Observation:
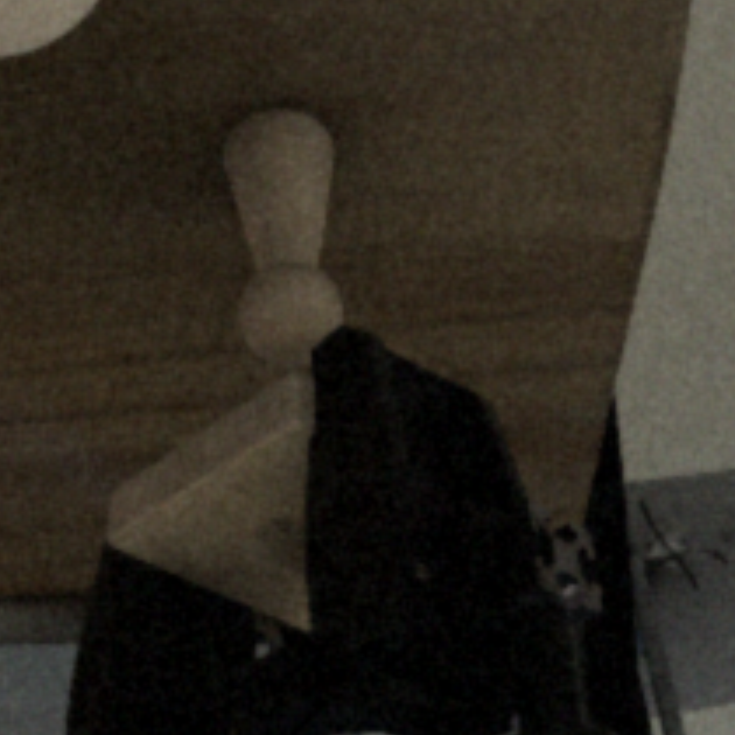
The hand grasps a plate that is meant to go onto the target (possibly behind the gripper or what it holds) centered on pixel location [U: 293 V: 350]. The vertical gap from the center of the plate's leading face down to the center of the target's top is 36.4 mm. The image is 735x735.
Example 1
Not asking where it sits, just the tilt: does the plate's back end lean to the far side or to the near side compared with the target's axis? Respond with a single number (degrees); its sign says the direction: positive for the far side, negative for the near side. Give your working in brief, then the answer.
If it were straight, the plate would be seen about 55° from end-on
It's seen about 56° from end-on
Its back end leans 56 - 55 = 1° to the far side, so its leading end points to the near side
Answer: 1
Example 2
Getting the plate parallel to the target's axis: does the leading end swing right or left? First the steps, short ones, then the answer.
Leading end at (307, 491)
10 mm back along its center line: (306, 546)
If it were straight, that would be at (310, 545)
The difference has a component of 4.0 px left
At about 6.59 px/mm, that's 4.0 / 6.59 = 0.6 mm
Its back end leans asin(0.6 / 10) = 3° that way, so its leading end points right
Answer: Left
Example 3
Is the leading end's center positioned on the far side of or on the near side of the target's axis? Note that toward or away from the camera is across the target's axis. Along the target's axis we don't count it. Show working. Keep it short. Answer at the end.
Leading end at (307, 491), target at (293, 350)
Gap along the axis ≈ 36.4 mm
Pushed straight on, it lands at (294, 325)
Its miss has a component of 24.8 px to the near side
Scale that way ≈ 3.77 px/mm
Offset = 24.8 / 3.77 = 6.6 mm
Answer: Near side
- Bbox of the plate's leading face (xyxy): [108, 360, 504, 587]
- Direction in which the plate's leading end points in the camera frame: [0.02, -0.77, 0.63]
